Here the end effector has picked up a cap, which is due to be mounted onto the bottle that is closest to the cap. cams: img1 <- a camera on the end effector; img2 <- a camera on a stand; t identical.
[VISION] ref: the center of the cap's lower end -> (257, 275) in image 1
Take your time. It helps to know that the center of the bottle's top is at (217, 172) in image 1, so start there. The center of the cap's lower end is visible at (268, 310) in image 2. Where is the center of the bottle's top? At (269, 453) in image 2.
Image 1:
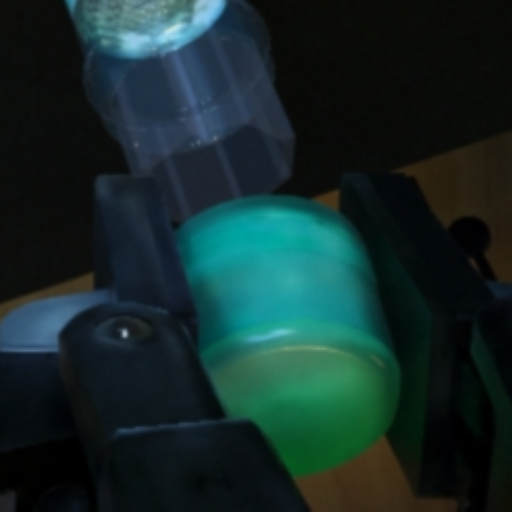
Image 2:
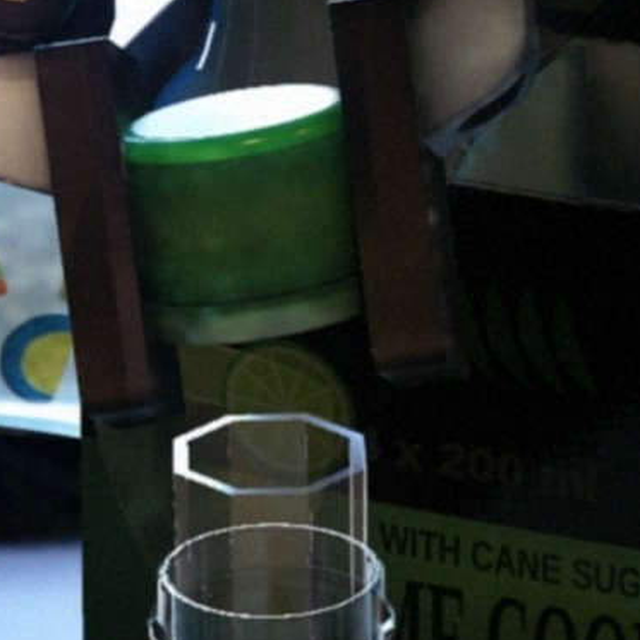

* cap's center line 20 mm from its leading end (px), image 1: (288, 409)

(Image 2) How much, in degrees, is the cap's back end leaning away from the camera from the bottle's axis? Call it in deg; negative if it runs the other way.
+10

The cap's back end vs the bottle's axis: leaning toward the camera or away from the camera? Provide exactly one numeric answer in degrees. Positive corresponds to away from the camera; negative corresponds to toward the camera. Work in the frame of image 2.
+10
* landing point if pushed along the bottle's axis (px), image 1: (218, 172)
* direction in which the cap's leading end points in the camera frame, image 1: [-0.01, -0.63, 0.77]

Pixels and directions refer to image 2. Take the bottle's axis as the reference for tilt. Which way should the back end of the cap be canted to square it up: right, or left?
It should be canted right.

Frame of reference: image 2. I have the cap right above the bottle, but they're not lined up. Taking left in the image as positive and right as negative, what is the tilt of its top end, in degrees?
9°
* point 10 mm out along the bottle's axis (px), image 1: (241, 236)
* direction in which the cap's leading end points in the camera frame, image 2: [0.16, 0.96, 0.24]
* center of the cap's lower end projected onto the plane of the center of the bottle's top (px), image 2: (270, 453)

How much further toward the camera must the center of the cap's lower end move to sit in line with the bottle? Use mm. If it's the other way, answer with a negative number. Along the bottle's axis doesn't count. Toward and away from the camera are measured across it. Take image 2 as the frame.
0
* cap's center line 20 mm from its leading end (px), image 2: (235, 117)
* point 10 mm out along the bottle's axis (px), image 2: (267, 363)
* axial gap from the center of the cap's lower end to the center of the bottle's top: 16 mm
